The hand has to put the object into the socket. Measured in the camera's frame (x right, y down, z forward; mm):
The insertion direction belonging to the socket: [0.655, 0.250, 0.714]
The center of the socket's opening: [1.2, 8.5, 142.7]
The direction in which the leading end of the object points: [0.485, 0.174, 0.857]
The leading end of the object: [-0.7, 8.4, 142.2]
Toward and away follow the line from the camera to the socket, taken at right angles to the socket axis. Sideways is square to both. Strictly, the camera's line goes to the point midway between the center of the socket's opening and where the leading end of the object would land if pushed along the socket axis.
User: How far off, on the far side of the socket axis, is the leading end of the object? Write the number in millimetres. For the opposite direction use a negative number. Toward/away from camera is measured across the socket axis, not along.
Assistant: 1.0
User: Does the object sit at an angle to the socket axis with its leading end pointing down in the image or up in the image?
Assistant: up
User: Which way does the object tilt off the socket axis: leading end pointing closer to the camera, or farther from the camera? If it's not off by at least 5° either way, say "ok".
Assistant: farther
